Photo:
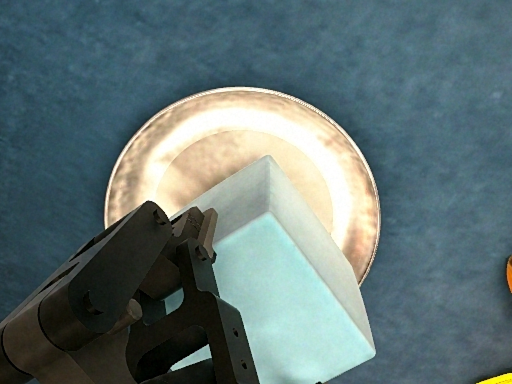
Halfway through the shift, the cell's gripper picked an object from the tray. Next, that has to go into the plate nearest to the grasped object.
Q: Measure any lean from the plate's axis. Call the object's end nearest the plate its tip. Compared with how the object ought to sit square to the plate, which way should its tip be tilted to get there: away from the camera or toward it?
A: Away from the camera
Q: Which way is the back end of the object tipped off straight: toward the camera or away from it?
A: The back end is tipped away from the camera.
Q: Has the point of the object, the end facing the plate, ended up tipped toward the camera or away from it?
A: Toward the camera
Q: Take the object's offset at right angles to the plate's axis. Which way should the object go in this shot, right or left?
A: It should go left.
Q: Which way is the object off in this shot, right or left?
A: It's off to the right.
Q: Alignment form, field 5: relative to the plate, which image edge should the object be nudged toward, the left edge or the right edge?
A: Left edge
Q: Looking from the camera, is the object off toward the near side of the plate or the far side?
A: Far side
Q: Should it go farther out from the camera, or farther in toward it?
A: Farther in toward the camera, 7.3 mm.
